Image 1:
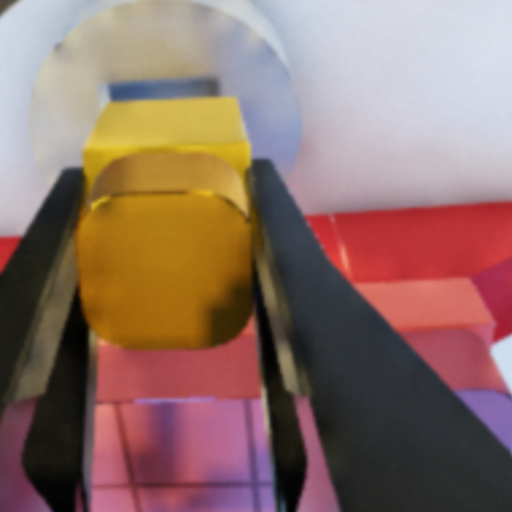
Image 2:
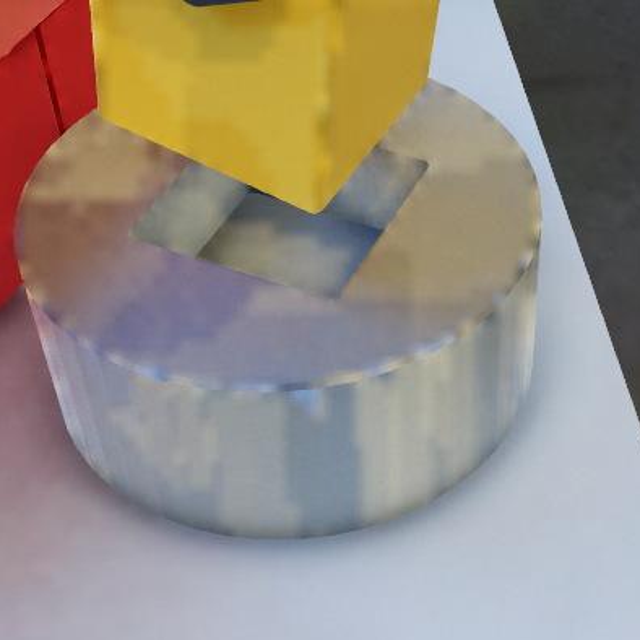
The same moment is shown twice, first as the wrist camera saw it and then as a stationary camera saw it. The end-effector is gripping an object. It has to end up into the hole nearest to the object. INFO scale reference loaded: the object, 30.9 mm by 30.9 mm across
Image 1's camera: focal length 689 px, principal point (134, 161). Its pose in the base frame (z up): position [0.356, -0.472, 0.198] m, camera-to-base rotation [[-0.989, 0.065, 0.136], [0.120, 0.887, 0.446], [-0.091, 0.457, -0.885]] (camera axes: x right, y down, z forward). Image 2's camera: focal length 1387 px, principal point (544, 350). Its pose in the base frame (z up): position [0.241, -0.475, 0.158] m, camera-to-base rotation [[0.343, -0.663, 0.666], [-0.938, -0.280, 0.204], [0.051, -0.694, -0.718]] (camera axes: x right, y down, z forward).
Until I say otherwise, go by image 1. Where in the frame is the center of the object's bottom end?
(173, 162)
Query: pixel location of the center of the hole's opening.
(162, 134)
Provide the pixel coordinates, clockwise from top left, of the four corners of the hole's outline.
(96, 83), (218, 74), (225, 183), (112, 189)
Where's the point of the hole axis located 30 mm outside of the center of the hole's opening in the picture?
(155, 190)
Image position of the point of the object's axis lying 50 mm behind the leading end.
(166, 253)
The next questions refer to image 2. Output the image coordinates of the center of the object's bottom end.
(270, 97)
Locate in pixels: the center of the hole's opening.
(283, 197)
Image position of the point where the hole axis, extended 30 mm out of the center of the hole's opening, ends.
(263, 13)
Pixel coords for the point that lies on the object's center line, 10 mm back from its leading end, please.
(273, 35)
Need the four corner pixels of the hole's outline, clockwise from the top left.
(238, 108), (432, 162), (335, 300), (123, 236)
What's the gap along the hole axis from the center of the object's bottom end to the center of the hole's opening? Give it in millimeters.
20 mm
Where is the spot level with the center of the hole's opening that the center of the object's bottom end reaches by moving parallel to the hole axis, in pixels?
(283, 218)
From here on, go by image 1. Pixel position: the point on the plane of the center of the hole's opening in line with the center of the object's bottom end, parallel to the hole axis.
(176, 126)
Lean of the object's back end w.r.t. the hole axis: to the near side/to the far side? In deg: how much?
Near side, 9 deg
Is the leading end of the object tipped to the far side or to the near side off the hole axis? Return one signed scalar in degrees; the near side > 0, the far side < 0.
-9
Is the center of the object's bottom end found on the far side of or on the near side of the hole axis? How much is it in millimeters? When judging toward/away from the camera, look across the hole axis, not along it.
Near side, 3 mm
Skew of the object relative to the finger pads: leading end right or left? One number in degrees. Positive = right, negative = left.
0
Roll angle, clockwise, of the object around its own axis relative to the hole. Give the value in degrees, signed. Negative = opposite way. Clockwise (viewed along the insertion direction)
2
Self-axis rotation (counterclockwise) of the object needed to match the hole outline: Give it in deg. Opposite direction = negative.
2
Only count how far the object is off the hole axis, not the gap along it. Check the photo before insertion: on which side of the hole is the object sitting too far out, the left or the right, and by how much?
The right, 3 mm
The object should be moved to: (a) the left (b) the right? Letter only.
a
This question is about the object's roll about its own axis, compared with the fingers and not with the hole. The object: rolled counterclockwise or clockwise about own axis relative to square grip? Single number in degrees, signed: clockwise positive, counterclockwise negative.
1
